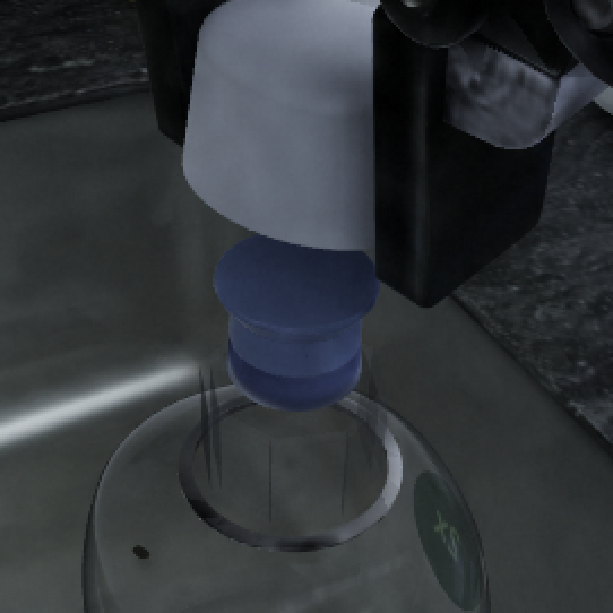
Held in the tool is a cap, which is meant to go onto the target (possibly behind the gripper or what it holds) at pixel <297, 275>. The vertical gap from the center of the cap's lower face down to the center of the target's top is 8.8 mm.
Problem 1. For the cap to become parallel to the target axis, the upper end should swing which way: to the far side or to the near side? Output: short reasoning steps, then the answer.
Bottom at [312, 180]
10 mm back along its center line: [326, 106]
If it were straight, that would be at [315, 107]
The difference has a component of 3.2 px to the far side
At about 4.26 px/mm, that's 3.2 / 4.26 = 0.8 mm
Its upper end leans asin(0.8 / 10) = 5° that way, so its bottom points to the near side
Final answer: near side

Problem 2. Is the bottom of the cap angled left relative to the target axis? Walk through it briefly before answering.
Bottom at [312, 180]
10 mm back along its center line: [326, 106]
If it were straight, that would be at [315, 107]
The difference has a component of 11.0 px right
At about 8.48 px/mm, that's 11.0 / 8.48 = 1.3 mm
Its upper end leans asin(1.3 / 10) = 7° that way, so its bottom points left
Final answer: yes

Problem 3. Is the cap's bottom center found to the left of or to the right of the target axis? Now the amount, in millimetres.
right, 1.4 mm

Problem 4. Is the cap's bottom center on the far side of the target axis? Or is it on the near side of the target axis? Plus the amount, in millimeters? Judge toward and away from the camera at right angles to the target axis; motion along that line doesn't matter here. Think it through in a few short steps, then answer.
Bottom at [312, 180], target at [297, 275]
Gap along the axis ≈ 8.8 mm
Pushed straight on, it lands at [310, 238]
Its miss has a component of 37.0 px to the far side
Scale that way ≈ 4.72 px/mm
Offset = 37.0 / 4.72 = 7.8 mm
Final answer: far side, 7.8 mm

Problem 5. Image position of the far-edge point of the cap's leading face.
[313, 122]

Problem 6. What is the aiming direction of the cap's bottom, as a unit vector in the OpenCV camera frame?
[-0.21, 0.76, 0.61]

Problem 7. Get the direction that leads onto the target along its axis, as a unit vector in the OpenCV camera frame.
[-0.08, 0.73, 0.68]

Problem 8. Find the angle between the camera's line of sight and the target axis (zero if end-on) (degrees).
53°
